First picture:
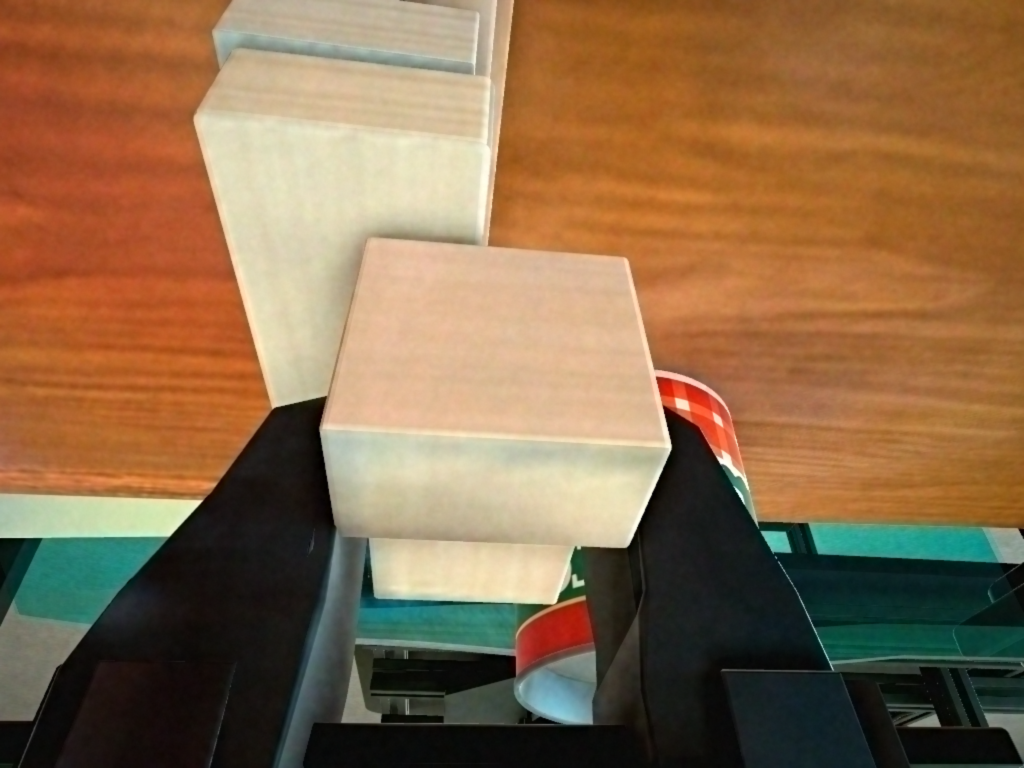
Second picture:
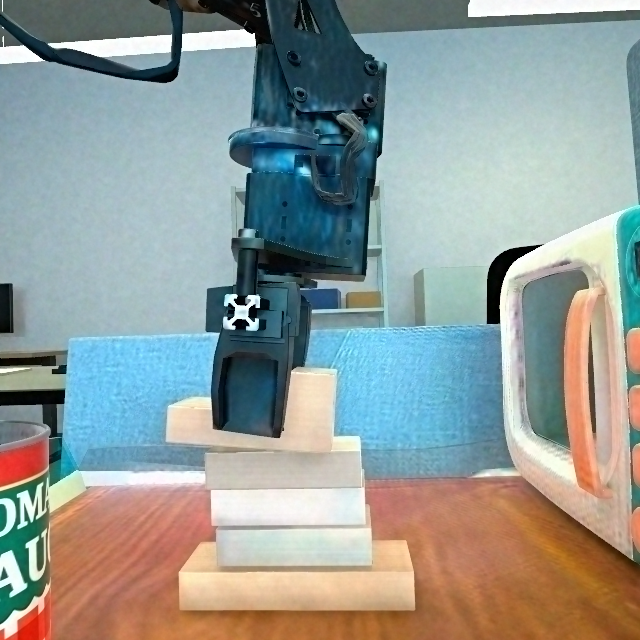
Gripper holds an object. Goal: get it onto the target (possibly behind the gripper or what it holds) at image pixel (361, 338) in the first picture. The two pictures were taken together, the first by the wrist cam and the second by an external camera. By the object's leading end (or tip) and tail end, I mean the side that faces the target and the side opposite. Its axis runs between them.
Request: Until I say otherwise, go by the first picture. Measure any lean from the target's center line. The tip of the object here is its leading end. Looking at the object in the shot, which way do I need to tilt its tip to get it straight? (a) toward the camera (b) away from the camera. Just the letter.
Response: a
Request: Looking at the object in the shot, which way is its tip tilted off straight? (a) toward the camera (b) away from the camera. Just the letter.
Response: b
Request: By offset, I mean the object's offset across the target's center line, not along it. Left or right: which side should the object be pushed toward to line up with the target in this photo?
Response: left
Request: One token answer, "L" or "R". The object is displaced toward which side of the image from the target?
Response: R
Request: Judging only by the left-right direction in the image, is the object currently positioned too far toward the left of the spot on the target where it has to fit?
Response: No
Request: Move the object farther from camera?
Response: No
